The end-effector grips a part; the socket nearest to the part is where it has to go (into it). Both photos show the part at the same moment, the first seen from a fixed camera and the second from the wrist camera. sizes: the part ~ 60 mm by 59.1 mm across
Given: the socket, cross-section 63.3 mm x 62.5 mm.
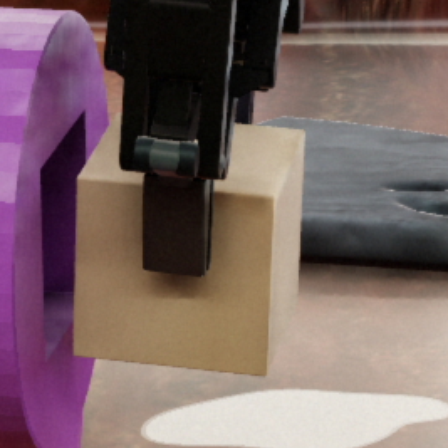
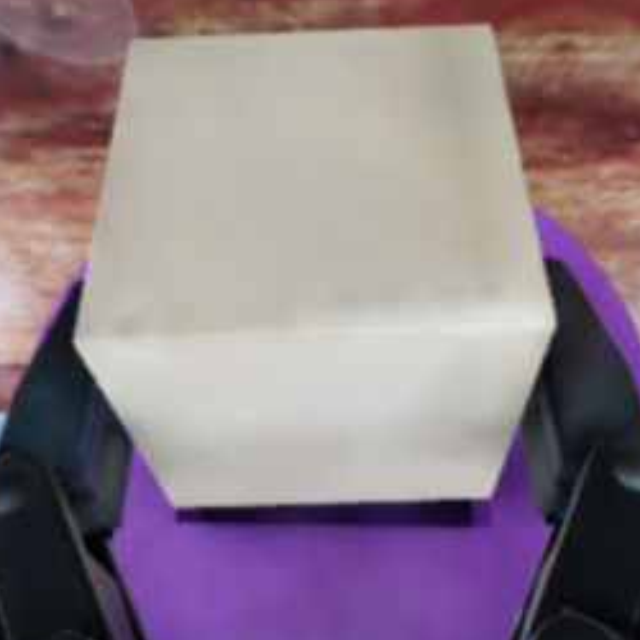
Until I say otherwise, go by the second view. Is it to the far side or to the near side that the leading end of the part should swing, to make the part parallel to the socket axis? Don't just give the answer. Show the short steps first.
Leading end at (328, 366)
50 mm back along its center line: (315, 207)
If it were straight, that would be at (317, 221)
The difference has a component of 14.5 px to the far side
At about 5.19 px/mm, that's 14.5 / 5.19 = 2.8 mm
Its tail end leans asin(2.8 / 50) = 3° that way, so its leading end points to the near side
So: Far side
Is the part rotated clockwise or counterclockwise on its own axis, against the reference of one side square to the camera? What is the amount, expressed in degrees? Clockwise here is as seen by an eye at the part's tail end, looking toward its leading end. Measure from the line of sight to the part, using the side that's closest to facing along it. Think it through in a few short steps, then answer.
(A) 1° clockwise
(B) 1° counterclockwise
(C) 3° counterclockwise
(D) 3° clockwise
Across its leading end, its midline runs from (185, 371) to (472, 361)
Square to the camera, that would run from (184, 377) to (471, 354)
So it's rolled about 3° clockwise
So: D
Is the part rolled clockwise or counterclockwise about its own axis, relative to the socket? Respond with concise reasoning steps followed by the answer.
Across its leading end, its midline runs from (185, 371) to (472, 361)
Matched to the socket, that would run from (186, 365) to (472, 367)
So it's rolled about 3° counterclockwise
So: Counterclockwise
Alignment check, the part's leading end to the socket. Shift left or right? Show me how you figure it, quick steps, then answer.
Leading end at (328, 366), socket at (335, 381)
Gap along the axis ≈ 9.0 mm
Pushed straight in, it lands at (329, 384)
Its miss has a component of 5.7 px left
Scale that way ≈ 4.58 px/mm
Offset = 5.7 / 4.58 = 1.2 mm
So: Right
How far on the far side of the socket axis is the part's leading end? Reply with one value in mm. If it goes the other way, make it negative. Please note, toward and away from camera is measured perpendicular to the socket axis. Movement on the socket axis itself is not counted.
-0.6
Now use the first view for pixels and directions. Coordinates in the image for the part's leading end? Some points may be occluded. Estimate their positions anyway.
(94, 232)
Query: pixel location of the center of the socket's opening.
(65, 234)
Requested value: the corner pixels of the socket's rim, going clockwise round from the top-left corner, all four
(85, 108), (89, 295), (44, 363), (40, 169)
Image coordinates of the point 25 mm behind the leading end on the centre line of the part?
(173, 240)
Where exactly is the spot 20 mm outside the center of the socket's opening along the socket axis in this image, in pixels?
(128, 237)
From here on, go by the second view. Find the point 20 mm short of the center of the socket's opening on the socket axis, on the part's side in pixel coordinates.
(332, 338)
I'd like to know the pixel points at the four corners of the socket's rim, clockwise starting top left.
(207, 262), (470, 263), (492, 527), (173, 523)
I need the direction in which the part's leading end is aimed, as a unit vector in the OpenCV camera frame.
[0.03, 0.56, 0.83]
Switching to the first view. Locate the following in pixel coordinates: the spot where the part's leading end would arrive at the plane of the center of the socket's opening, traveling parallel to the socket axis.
(66, 230)
